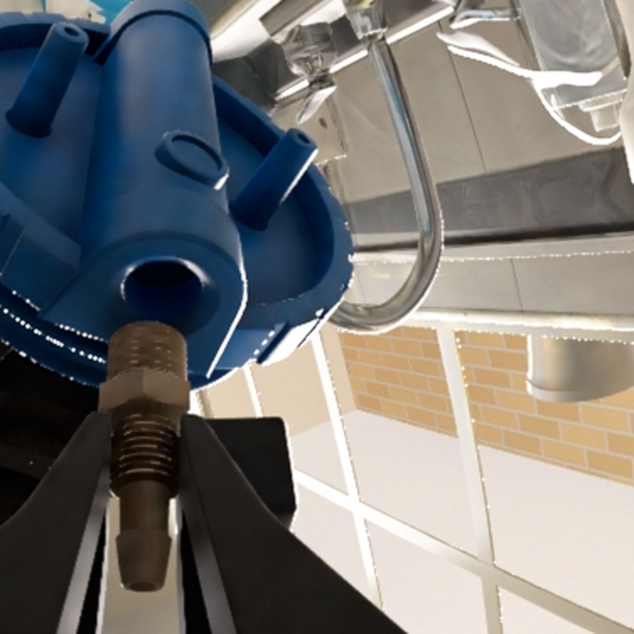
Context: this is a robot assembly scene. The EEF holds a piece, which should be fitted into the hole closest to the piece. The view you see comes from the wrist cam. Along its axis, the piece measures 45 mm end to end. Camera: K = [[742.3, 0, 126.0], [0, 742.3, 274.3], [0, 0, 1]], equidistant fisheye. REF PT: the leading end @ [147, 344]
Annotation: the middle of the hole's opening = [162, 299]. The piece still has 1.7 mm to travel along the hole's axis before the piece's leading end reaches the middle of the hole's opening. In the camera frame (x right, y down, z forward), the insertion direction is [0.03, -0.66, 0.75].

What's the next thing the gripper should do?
Tilt the piece's tail end 3.3 degrees toward the viewer, pivoting on its leading end. Shift the piece 2.5 mm to the right and 9.1 mm toward the viewer. Then push it straight in.

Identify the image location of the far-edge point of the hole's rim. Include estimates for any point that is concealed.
[161, 335]

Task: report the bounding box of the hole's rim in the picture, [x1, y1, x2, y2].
[110, 260, 213, 335]

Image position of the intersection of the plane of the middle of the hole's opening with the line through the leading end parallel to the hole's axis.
[147, 337]
